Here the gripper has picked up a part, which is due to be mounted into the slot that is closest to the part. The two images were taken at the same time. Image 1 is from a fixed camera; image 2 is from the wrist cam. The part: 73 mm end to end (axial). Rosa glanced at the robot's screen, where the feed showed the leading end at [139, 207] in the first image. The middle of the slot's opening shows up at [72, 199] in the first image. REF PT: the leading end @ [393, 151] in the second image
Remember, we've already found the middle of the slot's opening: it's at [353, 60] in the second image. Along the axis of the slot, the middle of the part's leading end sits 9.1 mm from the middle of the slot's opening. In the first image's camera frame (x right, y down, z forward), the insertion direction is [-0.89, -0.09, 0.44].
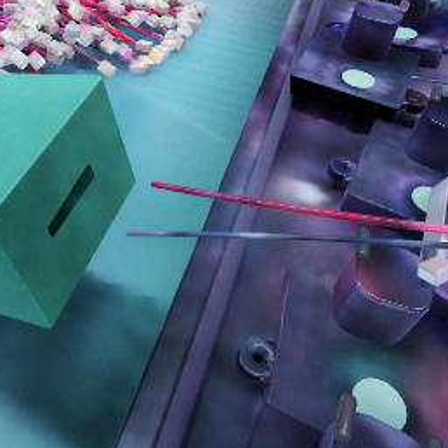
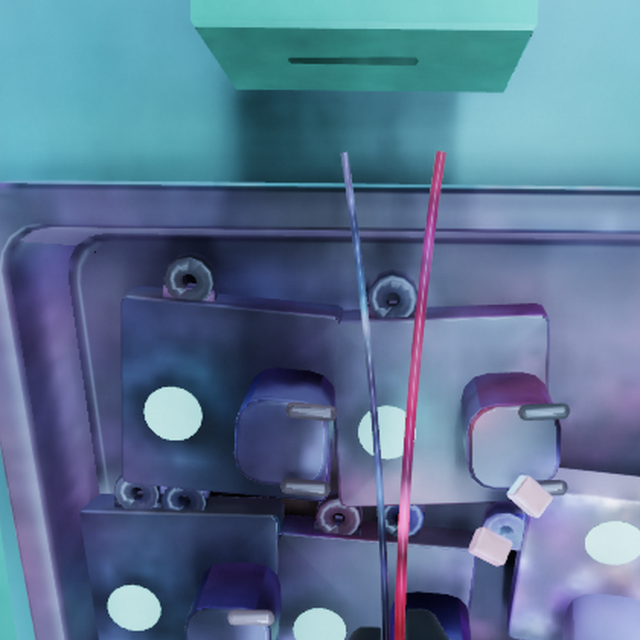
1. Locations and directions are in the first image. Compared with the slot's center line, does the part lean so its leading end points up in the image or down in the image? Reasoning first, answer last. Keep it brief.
Leading end at [139, 207]
30 mm back along its center line: [328, 227]
If it were straight, that would be at [328, 235]
The difference has a component of 8.3 px up in the image
At about 7.1 px/mm, that's 8.3 / 7.1 = 1.2 mm
Its tail end leans asin(1.2 / 30) = 2° that way, so its leading end points down in the image
Final answer: down
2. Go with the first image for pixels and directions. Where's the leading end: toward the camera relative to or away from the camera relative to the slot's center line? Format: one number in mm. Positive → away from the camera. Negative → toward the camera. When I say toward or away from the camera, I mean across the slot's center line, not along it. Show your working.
The first image: leading end at [139, 207], slot at [72, 199]
The second image: leading end at [393, 151], slot at [353, 60]
Let g be the gap along the axis, d the offset away from the first image's camera, and s the offset downward in the first image
s ≈ -0.4 mm
In the first image it looks 11.4 mm out along the axis: 0.84 g + 0.55 d = 11.4
In the second image it looks 4.9 mm across the axis (right is positive): 0.68 d - 0.74 s = 4.9
Solving: g = 9.1 mm, d = 6.8 mm
Final answer: 6.8
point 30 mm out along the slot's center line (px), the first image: [253, 226]
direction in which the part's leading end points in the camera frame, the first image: [-0.88, -0.04, 0.47]
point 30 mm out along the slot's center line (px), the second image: [349, 326]
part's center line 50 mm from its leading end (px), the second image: [389, 567]
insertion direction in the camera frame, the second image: [0.01, -1.00, -0.08]
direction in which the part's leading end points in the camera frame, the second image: [0.01, -1.00, -0.03]
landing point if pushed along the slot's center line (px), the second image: [394, 73]
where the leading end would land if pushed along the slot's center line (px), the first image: [93, 200]
